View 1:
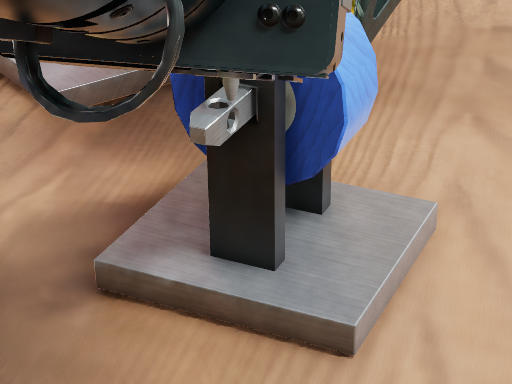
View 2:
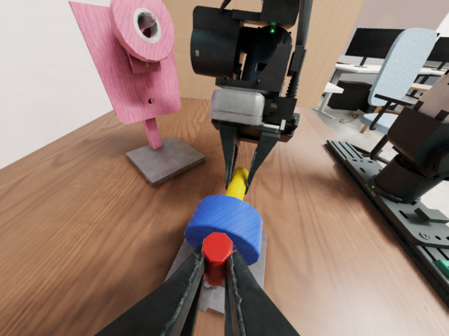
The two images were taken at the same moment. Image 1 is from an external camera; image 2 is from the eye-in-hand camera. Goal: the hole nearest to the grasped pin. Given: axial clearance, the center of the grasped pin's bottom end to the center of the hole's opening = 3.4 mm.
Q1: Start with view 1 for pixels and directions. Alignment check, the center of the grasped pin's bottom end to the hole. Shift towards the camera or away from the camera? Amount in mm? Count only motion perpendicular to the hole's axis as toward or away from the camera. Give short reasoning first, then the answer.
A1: View 1: lower end at (231, 100), hole at (218, 103)
View 2: lower end at (215, 287), hole at (208, 281)
Let g be the gap along the axis, d the offset away from view 1's camera, and s the offset to the right in view 1
s ≈ 4.3 mm
In view 1 it looks 1.0 mm out along the axis: 0.91 g + 0.41 d = 1.0
In view 2 it looks -4.1 mm out along the axis: 0.22 g + 0.97 d + 0.06 s = -4.1
Solving: g = 3.5 mm, d = -5.3 mm
=> Away, 5.3 mm

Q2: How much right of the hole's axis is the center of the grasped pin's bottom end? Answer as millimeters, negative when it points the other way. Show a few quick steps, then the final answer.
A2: Lower end at (231, 100), hole at (218, 103)
Gap along the axis ≈ 3.4 mm
Pushed straight in, it lands at (231, 109)
Its miss has a component of 12.6 px right
Scale that way ≈ 2.9 px/mm
Offset = 12.6 / 2.9 = 4.3 mm
=> 4.3

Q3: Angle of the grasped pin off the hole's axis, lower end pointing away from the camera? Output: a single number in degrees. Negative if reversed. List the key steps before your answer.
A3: If it were straight, the grasped pin would be seen about 66° from end-on
It's seen about 72° from end-on
Its top leans 72 - 66 = 6° away from the camera, so its lower end points towards the camera
=> -6

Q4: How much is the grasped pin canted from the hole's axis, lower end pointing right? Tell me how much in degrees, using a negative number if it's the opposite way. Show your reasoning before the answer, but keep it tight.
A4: Lower end at (231, 100)
10 mm back along its center line: (231, 71)
If it were straight, that would be at (230, 72)
The difference has a component of 0.6 px right
At about 2.96 px/mm, that's 0.6 / 2.96 = 0.2 mm
Its top leans asin(0.2 / 10) = 1° that way, so its lower end points left
=> -1
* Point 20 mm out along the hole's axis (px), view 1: (217, 49)
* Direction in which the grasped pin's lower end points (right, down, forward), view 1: [-0.01, 0.92, 0.39]
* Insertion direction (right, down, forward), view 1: [0.01, 0.88, 0.48]
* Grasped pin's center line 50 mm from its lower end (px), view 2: (217, 252)
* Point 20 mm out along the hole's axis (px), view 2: (207, 273)
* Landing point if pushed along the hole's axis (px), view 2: (215, 288)
